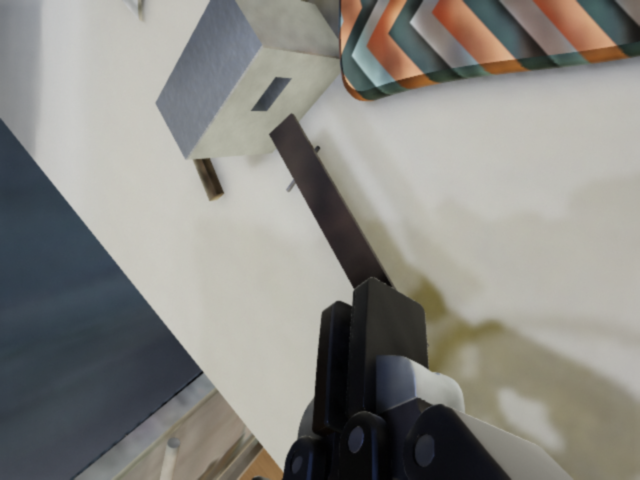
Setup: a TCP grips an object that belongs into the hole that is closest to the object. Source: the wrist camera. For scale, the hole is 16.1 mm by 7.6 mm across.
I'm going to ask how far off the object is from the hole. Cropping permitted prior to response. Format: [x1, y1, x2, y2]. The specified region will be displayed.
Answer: [180, 40, 370, 230]
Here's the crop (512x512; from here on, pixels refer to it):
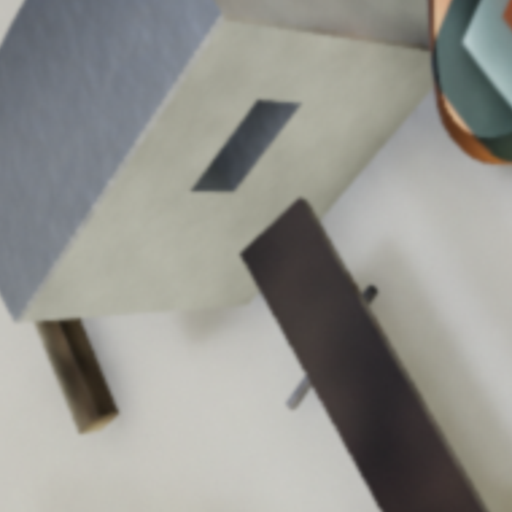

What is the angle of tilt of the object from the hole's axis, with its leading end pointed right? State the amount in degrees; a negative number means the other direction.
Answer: 1

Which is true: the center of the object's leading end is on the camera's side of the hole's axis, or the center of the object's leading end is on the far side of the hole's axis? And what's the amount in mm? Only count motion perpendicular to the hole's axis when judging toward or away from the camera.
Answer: far side, 0.5 mm

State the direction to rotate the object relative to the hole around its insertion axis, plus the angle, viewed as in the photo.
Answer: counterclockwise, 19°

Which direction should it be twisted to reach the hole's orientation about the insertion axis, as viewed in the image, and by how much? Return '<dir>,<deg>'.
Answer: counterclockwise,19
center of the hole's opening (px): [245, 148]
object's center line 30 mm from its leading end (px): [389, 427]
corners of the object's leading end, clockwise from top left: [237, 250], [299, 197], [307, 201], [246, 253]
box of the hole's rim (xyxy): [190, 99, 301, 191]
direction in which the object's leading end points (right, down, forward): [-0.48, -0.85, 0.23]
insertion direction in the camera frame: [-0.49, -0.85, 0.21]
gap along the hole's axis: 10.6 mm
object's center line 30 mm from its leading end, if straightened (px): [392, 427]
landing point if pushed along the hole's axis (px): [232, 158]
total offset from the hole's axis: 2.1 mm
